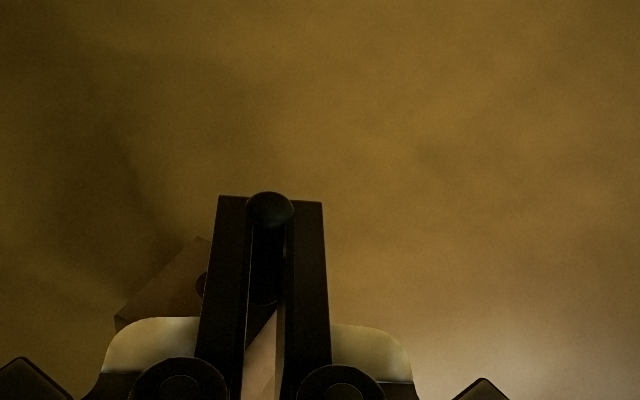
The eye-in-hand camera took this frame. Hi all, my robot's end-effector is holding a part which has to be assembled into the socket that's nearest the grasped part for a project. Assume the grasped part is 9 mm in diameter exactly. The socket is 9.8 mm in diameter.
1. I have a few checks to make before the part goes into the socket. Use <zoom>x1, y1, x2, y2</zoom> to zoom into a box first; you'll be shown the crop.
<zoom>160, 190, 370, 400</zoom>
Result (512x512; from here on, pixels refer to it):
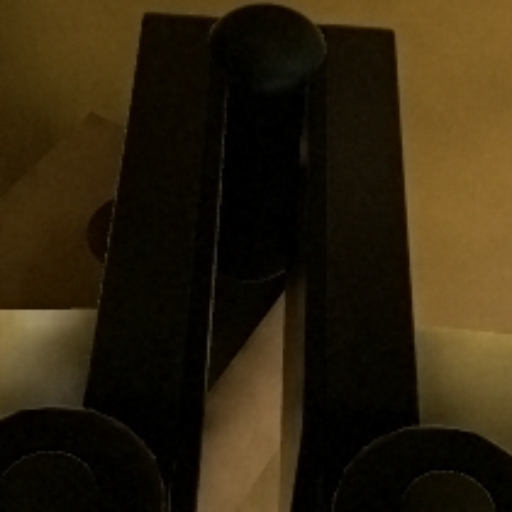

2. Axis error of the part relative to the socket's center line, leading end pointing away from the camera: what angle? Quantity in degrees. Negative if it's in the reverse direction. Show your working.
If it were straight, the part would be seen about 42° from end-on
It's seen about 40° from end-on
Its rear end leans 42 - 40 = 2° closer to the camera, so its leading end points farther from the camera
So: +2

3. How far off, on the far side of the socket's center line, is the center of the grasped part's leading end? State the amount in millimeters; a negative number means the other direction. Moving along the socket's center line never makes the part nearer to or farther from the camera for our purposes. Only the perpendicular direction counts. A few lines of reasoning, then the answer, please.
Leading end at x=247, y=249, socket at x=145, y=232
Gap along the axis ≈ 1.3 mm
Pushed straight in, it lands at x=246, y=259
Its miss has a component of 22.7 px closer to the camera
Scale that way ≈ 8.81 px/mm
Offset = 22.7 / 8.81 = 2.6 mm
So: -2.6

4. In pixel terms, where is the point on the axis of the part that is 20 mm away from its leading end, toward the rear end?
x=264, y=78

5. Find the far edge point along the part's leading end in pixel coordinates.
x=248, y=209

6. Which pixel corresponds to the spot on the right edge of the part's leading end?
x=300, y=251

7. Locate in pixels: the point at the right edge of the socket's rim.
x=203, y=235

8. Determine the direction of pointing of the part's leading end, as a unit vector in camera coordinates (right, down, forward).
[-0.13, 0.75, 0.65]

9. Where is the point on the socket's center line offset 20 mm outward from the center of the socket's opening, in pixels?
x=150, y=54

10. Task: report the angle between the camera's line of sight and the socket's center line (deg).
43 degrees

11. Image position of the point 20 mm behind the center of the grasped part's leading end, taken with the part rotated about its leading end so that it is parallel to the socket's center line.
x=264, y=70
